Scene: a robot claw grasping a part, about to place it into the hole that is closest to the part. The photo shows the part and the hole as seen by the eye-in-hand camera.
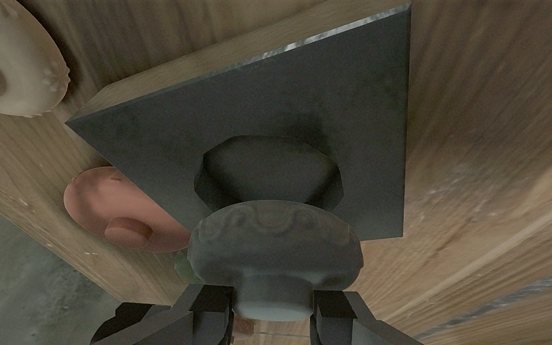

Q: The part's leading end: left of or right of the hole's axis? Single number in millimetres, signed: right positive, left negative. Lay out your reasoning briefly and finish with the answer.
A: Leading end at (276, 236), hole at (267, 193)
Gap along the axis ≈ 20.3 mm
Pushed straight in, it lands at (279, 194)
Its miss has a component of 11.4 px right
Scale that way ≈ 2.25 px/mm
Offset = 11.4 / 2.25 = 5.1 mm
Answer: 5.1
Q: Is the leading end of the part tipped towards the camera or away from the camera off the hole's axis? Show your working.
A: If it were straight, the part would be seen about 61° from end-on
It's seen about 65° from end-on
Its tail end leans 65 - 61 = 4° away from the camera, so its leading end points towards the camera
Answer: Towards
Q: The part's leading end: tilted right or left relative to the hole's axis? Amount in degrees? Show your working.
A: Leading end at (276, 236)
20 mm back along its center line: (273, 291)
If it were straight, that would be at (272, 290)
The difference has a component of 1.1 px right
At about 2.99 px/mm, that's 1.1 / 2.99 = 0.4 mm
Its tail end leans asin(0.4 / 20) = 1° that way, so its leading end points left
Answer: Left, 1 degree
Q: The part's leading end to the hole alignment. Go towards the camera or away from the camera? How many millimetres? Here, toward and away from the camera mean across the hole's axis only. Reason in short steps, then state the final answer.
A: Leading end at (276, 236), hole at (267, 193)
Gap along the axis ≈ 20.3 mm
Pushed straight in, it lands at (279, 194)
Its miss has a component of 0.7 px away from the camera
Scale that way ≈ 1.39 px/mm
Offset = 0.7 / 1.39 = 0.5 mm
Answer: Towards, 0.5 mm
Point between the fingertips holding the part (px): (272, 306)
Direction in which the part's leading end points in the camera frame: [0.05, -0.77, 0.64]
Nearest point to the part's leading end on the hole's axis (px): (263, 234)
